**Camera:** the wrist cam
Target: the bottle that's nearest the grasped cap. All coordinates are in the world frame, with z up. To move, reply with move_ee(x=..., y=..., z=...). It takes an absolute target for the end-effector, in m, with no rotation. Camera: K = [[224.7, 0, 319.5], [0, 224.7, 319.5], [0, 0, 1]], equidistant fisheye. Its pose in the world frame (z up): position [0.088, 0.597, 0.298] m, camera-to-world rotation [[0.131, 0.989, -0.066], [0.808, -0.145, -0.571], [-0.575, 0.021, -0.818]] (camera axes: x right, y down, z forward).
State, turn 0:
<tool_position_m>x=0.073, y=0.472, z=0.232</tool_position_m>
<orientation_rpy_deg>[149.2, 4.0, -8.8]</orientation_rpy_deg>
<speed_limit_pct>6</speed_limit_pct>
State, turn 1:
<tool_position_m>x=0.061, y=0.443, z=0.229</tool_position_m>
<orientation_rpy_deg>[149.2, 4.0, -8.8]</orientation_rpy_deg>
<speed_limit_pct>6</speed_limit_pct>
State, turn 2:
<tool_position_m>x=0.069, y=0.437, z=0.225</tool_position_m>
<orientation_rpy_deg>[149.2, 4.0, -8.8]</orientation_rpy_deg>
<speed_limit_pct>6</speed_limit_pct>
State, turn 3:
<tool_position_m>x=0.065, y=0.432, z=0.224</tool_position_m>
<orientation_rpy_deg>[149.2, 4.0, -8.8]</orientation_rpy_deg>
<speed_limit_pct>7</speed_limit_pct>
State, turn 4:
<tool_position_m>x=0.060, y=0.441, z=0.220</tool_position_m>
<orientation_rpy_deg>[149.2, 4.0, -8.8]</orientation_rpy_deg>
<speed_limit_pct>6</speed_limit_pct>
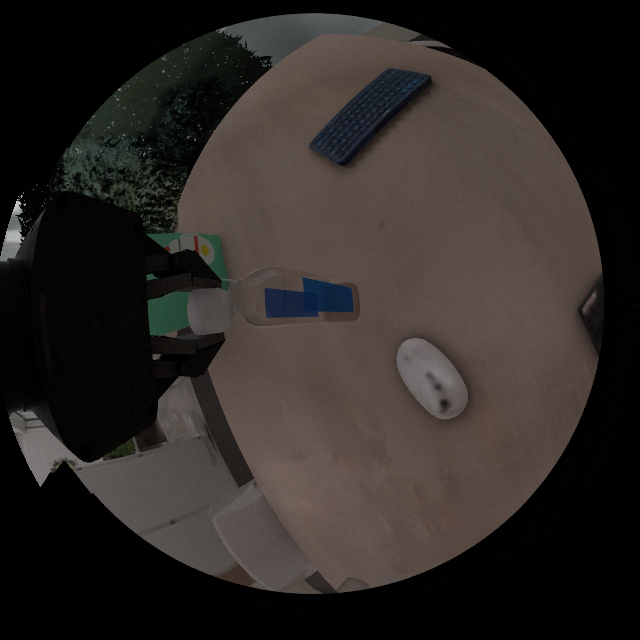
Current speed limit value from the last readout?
6%
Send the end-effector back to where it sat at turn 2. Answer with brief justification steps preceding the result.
Now at x=0.060, y=0.441, z=0.220
Move by x=0.009, y=-0.004, z=0.005
x: 0.060 + 0.009 = 0.069
y: 0.441 - 0.004 = 0.437
z: 0.220 + 0.005 = 0.225
Final answer: move_ee(x=0.069, y=0.437, z=0.225)
